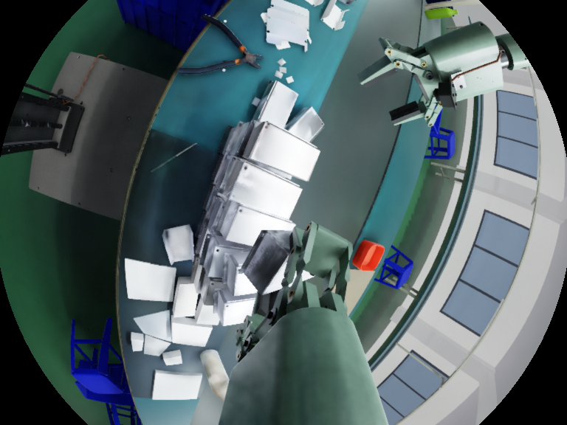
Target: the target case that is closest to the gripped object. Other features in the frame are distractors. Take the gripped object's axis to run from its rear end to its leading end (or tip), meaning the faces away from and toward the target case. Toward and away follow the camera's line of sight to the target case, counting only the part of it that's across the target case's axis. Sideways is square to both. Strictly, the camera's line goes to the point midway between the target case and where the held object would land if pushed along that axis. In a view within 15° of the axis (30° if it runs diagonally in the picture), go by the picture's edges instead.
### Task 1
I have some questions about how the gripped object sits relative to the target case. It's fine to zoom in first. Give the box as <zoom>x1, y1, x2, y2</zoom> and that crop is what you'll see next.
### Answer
<zoom>160, 120, 370, 330</zoom>
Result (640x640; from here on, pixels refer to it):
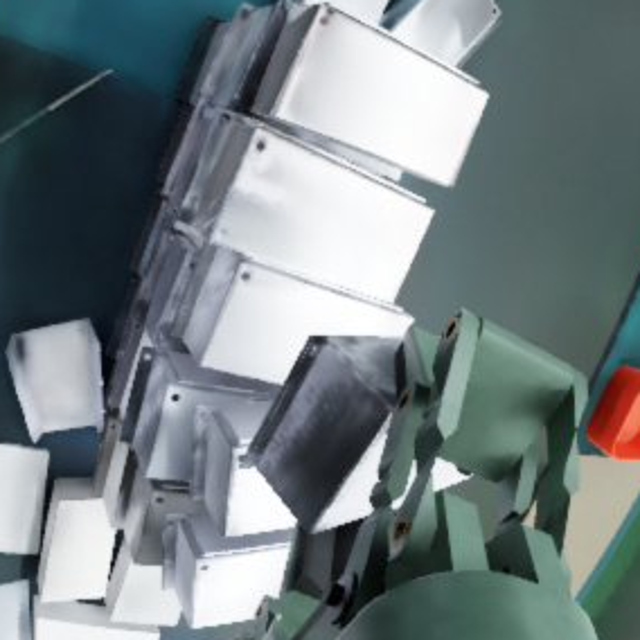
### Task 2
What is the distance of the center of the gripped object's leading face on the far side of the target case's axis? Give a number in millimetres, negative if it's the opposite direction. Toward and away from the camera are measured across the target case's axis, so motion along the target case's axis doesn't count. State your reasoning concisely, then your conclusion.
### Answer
Leading end at (381, 395), target case at (314, 341)
Gap along the axis ≈ 68.4 mm
Pushed straight on, it lands at (305, 325)
Its miss has a component of 17.7 px to the near side
Scale that way ≈ 1.8 px/mm
Offset = 17.7 / 1.8 = 9.8 mm
Answer: -9.8
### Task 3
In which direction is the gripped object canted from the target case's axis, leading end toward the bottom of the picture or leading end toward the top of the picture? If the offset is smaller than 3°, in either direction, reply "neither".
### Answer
neither
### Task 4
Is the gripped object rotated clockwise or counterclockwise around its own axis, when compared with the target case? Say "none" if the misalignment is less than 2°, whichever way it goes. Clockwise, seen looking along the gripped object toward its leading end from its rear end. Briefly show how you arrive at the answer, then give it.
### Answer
Across its leading end, its midline runs from (347, 448) to (418, 336)
Matched to the target case, that would run from (345, 448) to (420, 336)
So it's rolled about 4° counterclockwise
Answer: Counterclockwise
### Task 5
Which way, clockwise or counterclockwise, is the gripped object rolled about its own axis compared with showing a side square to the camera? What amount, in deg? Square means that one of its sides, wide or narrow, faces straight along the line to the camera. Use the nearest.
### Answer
28° counterclockwise
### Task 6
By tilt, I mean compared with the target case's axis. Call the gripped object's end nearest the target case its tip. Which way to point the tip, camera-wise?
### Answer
Away from the camera.
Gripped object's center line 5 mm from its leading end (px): (390, 404)
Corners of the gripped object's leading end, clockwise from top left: (309, 334), (488, 337), (425, 431), (237, 468)
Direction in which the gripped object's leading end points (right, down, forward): [-0.64, -0.55, 0.54]
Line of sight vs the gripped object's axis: 65°
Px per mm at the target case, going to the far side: 1.8
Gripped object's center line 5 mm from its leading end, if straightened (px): (388, 401)
